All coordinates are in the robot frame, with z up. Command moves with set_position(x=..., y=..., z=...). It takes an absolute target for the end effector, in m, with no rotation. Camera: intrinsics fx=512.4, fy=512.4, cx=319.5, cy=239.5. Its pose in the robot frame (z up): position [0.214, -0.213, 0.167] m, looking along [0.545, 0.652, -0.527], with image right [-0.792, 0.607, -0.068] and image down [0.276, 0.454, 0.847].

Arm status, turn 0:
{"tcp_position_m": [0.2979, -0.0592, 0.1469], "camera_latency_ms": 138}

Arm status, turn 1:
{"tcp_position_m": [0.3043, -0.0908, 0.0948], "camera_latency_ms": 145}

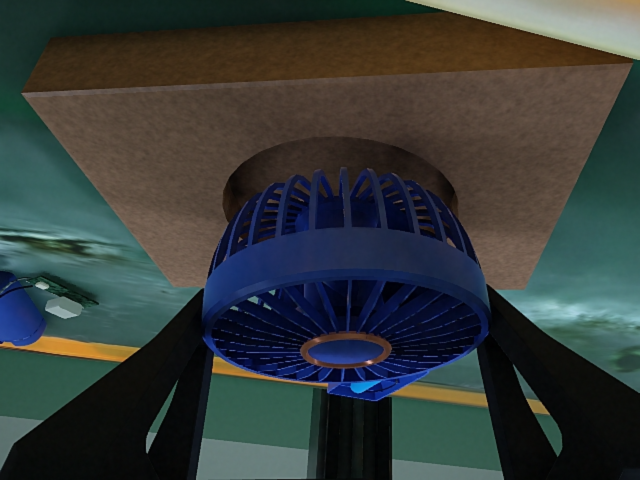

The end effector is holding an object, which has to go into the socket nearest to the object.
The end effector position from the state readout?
[0.3043, -0.0908, 0.0948]

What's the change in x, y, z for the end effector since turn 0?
[0.0064, -0.0316, -0.0521]

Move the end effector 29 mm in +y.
set_position(x=0.3043, y=-0.0618, z=0.0948)

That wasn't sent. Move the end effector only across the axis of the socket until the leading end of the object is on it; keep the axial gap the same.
set_position(x=0.3078, y=-0.0872, z=0.0948)
